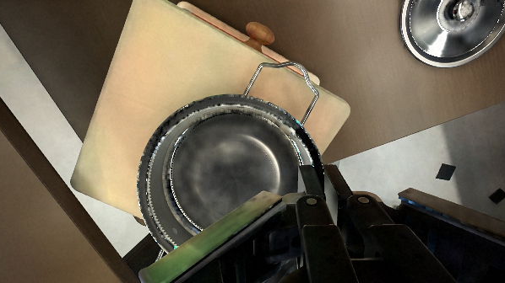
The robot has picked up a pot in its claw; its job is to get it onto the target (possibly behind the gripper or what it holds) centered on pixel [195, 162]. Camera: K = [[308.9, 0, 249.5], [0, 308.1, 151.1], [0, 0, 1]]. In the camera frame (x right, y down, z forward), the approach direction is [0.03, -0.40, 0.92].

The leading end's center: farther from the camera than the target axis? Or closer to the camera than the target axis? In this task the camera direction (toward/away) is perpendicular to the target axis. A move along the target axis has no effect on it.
Closer
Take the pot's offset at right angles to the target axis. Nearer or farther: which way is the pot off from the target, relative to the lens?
Nearer
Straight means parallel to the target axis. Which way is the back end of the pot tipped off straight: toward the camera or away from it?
The back end is tipped toward the camera.
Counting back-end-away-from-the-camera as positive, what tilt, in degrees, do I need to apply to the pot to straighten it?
16 degrees
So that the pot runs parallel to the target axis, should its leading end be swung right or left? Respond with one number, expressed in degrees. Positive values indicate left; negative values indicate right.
5
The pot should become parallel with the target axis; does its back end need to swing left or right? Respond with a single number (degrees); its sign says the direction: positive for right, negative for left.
5
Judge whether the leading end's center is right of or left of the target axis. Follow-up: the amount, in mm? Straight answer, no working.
Right, 28.0 mm
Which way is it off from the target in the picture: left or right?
Right
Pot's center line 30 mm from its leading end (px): [231, 190]
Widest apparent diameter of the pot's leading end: 136 px
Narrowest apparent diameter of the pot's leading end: 132 px
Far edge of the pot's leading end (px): [214, 239]
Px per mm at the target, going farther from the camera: 1.3
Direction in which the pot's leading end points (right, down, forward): [0.02, -0.13, 0.99]
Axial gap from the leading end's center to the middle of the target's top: 25.1 mm
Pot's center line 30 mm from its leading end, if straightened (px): [231, 204]
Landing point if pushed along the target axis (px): [237, 160]
